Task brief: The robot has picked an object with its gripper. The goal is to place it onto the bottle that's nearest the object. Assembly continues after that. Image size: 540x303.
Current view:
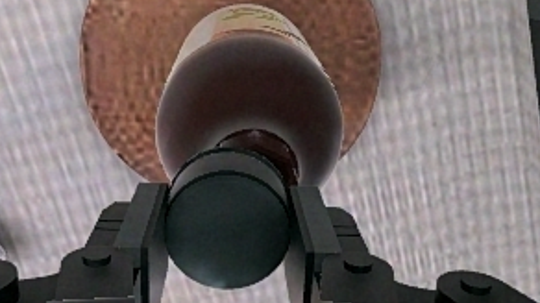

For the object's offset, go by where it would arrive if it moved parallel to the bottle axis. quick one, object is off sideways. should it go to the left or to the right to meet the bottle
to the right
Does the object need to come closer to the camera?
Yes.
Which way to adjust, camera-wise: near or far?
Near.
